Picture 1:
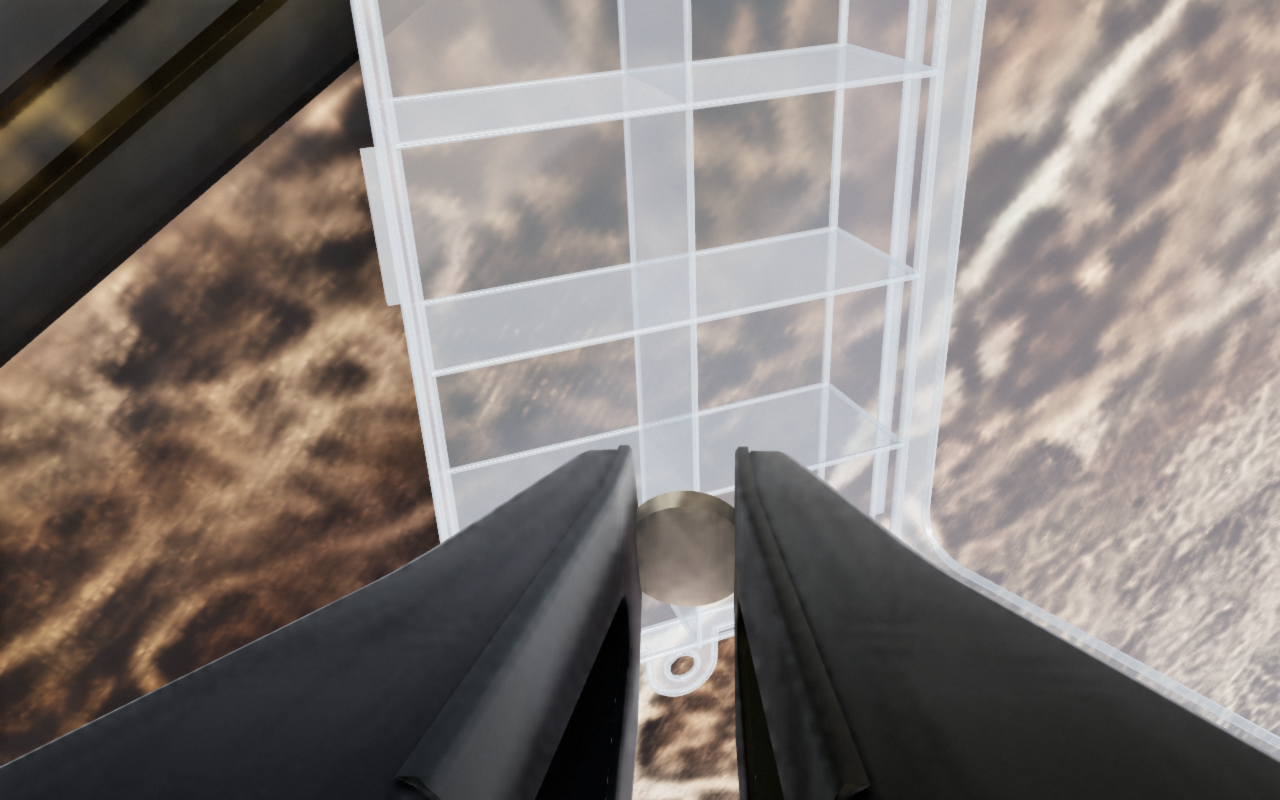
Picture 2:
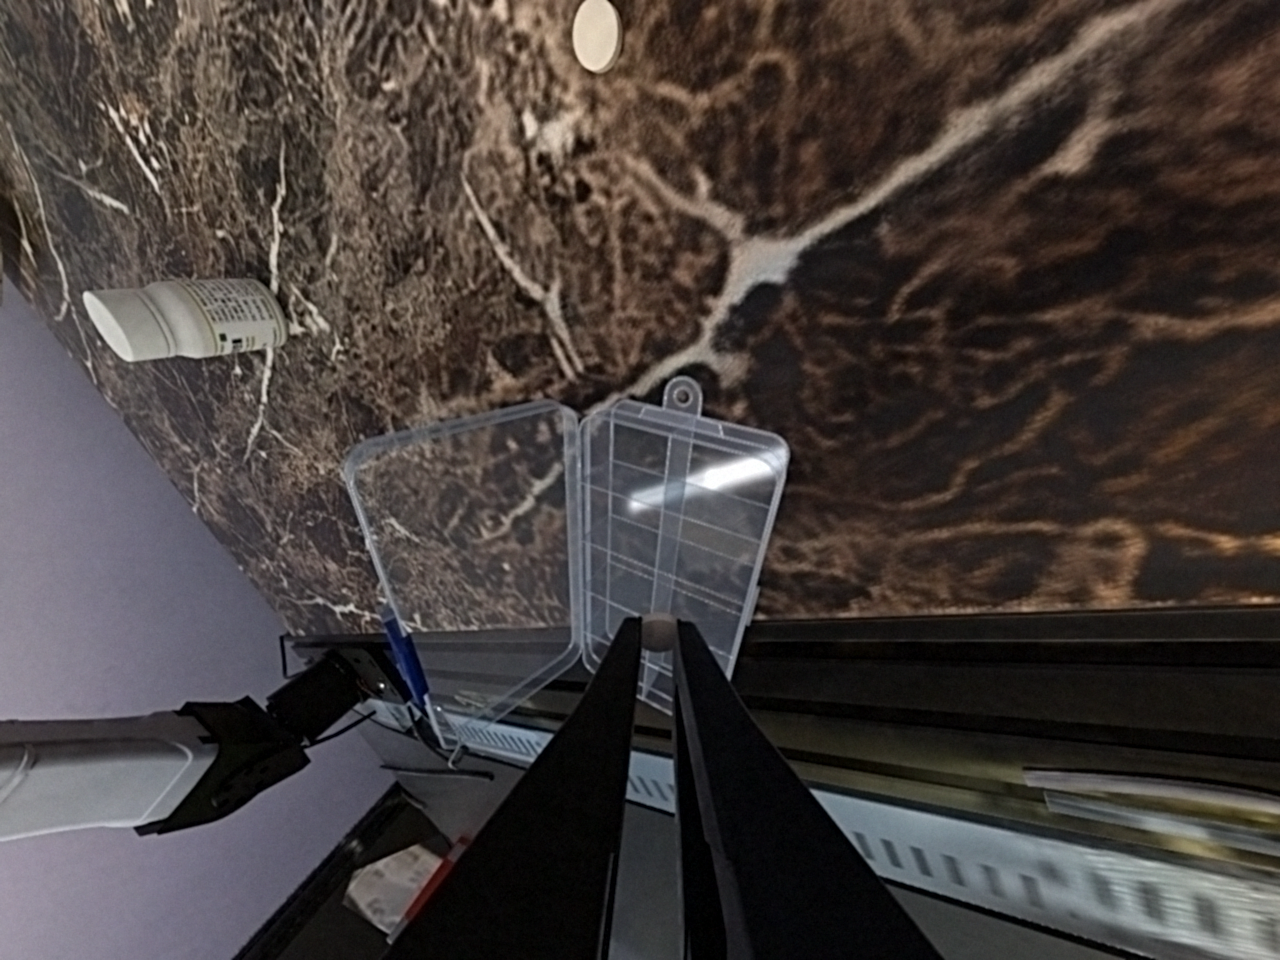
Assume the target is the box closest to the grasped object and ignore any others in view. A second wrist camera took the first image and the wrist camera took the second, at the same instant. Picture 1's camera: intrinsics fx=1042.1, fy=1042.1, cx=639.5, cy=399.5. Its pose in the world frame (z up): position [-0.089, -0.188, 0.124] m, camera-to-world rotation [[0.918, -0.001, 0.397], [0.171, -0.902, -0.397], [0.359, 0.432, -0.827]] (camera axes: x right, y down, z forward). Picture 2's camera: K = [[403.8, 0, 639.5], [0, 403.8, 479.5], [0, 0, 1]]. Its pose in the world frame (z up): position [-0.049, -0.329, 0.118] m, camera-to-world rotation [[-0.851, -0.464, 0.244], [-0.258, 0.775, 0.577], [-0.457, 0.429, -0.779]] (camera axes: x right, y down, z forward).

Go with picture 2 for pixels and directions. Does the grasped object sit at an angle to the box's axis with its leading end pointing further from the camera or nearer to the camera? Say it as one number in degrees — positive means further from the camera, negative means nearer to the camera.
+10
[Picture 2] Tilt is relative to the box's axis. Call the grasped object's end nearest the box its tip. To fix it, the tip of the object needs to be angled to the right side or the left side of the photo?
It needs to be angled to the right side.
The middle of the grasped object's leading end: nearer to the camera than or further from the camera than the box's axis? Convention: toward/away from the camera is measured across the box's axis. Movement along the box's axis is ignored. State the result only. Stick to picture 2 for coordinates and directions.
Nearer
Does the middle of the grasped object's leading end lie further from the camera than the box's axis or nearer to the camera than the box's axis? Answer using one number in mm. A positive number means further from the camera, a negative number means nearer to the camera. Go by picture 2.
-19.6
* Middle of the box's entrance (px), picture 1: x=559, y=242
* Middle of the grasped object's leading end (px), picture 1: x=687, y=533
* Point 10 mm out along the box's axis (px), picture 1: x=589, y=273
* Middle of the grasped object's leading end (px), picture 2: x=658, y=625
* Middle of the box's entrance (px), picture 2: x=694, y=613
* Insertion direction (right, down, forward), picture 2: [0.46, -0.43, 0.78]
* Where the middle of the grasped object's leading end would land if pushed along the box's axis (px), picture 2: x=694, y=564
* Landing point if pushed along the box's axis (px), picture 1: x=595, y=407
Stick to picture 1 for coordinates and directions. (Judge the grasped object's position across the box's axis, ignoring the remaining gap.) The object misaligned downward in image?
Yes
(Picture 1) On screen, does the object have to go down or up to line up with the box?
Up
